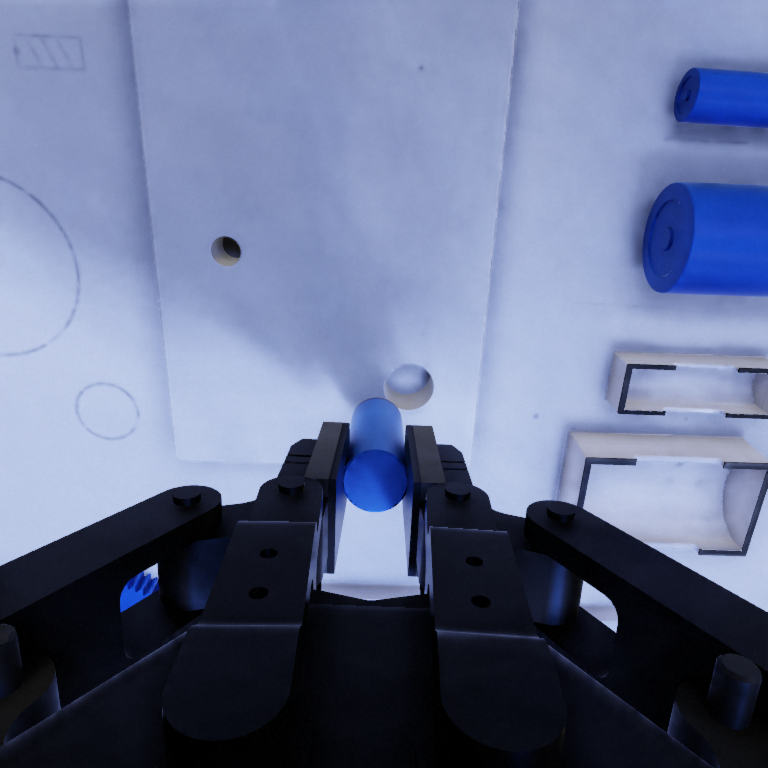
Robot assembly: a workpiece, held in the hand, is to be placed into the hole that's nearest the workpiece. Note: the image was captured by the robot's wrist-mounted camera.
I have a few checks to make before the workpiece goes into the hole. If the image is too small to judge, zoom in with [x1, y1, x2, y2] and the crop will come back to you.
[210, 280, 470, 540]
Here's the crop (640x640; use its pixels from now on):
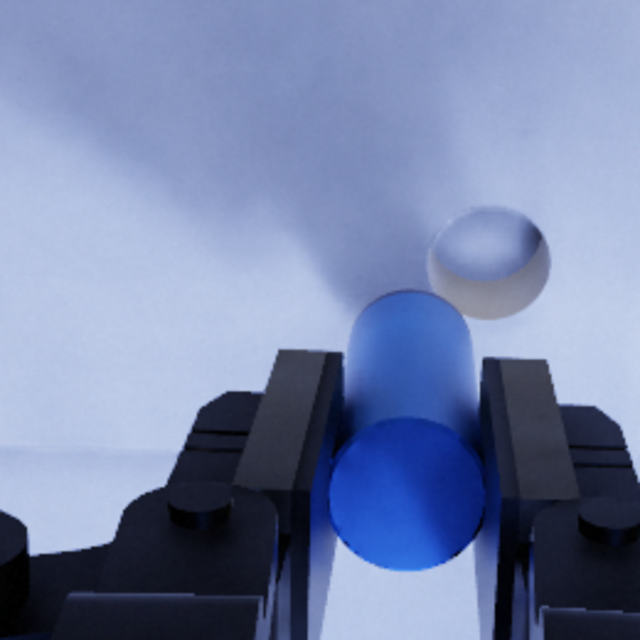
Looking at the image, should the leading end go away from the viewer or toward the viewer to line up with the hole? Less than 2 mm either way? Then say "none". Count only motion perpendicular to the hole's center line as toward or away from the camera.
Toward
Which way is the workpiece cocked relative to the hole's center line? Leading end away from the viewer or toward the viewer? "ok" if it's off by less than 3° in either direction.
Away
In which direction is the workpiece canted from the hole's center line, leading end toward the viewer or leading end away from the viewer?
Away
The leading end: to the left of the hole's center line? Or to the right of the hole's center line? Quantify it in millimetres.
Left, 10.9 mm
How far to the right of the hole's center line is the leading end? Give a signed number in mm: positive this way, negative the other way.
-10.9
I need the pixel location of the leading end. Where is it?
(410, 348)
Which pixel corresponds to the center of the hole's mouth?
(488, 264)
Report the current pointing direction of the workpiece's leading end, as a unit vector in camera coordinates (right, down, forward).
[0.00, -0.24, 0.97]
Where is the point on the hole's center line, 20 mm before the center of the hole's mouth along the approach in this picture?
(495, 325)
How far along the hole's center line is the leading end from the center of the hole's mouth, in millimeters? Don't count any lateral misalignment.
15.5 mm
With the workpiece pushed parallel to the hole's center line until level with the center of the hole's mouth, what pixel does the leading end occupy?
(411, 300)
